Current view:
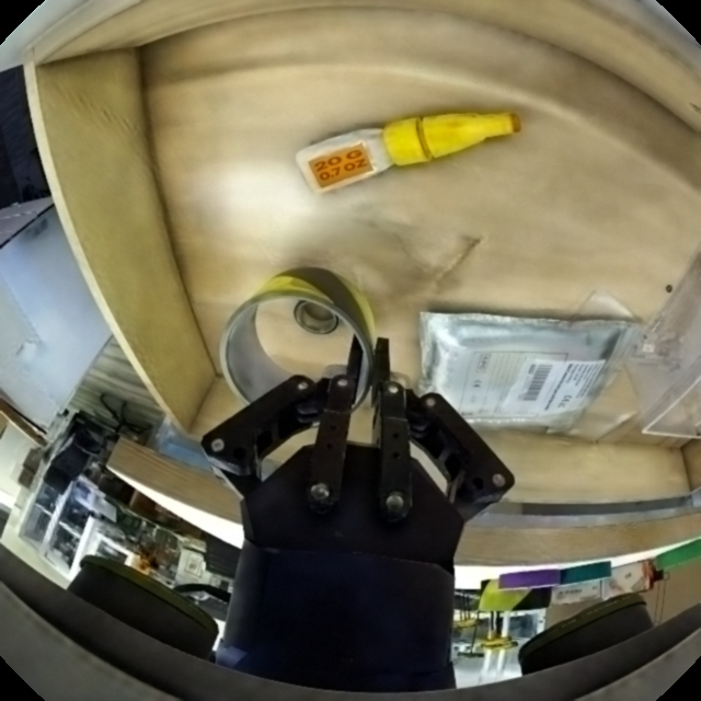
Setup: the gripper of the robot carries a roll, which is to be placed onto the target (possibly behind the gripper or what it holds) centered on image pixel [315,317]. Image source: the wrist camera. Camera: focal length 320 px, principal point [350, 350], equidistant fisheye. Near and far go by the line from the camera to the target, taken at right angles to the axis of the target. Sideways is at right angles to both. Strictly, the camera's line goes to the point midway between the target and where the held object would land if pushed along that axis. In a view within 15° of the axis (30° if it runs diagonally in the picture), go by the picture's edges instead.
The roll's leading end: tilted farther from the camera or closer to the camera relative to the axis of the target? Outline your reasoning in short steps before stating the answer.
If it were straight, the roll would be seen about 47° from end-on
It's seen about 26° from end-on
Its rear end leans 47 - 26 = 21° closer to the camera, so its leading end points farther from the camera
So: farther
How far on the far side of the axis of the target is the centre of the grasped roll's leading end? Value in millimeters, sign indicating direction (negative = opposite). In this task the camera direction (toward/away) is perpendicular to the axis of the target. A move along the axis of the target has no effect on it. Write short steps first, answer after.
Leading end at [310, 329], target at [315, 317]
Gap along the axis ≈ 19.6 mm
Pushed straight on, it lands at [317, 310]
Its miss has a component of 7.2 px closer to the camera
Scale that way ≈ 0.98 px/mm
Offset = 7.2 / 0.98 = 7.3 mm
So: -7.3
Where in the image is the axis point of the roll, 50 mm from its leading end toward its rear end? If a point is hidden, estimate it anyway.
[293, 365]
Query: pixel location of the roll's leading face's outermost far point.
[290, 377]
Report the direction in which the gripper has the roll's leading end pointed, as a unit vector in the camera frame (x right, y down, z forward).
[0.07, -0.46, 0.89]
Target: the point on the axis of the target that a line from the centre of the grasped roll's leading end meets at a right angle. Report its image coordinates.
[308, 336]
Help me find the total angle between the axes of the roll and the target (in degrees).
21°
